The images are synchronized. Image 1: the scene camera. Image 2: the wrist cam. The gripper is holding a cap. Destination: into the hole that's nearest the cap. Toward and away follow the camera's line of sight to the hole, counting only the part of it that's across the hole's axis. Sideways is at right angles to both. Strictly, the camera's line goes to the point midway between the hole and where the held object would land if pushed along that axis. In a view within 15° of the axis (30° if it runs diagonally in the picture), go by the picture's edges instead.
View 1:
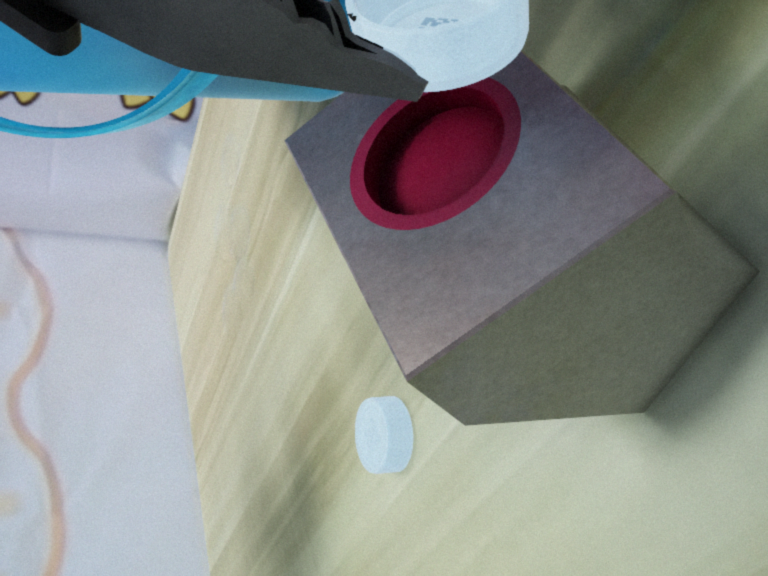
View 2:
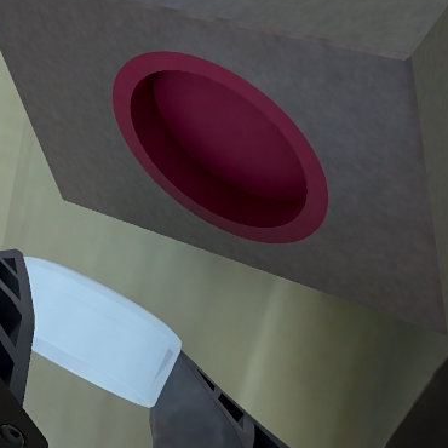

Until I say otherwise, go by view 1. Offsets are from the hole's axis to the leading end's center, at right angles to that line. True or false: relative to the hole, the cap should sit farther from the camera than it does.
True

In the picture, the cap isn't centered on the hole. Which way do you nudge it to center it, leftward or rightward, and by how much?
Leftward, 14.1 mm

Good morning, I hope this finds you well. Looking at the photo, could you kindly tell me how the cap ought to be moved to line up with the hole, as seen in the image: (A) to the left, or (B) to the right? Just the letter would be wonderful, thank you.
A

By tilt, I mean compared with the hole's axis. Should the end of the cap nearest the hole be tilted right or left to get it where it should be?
right
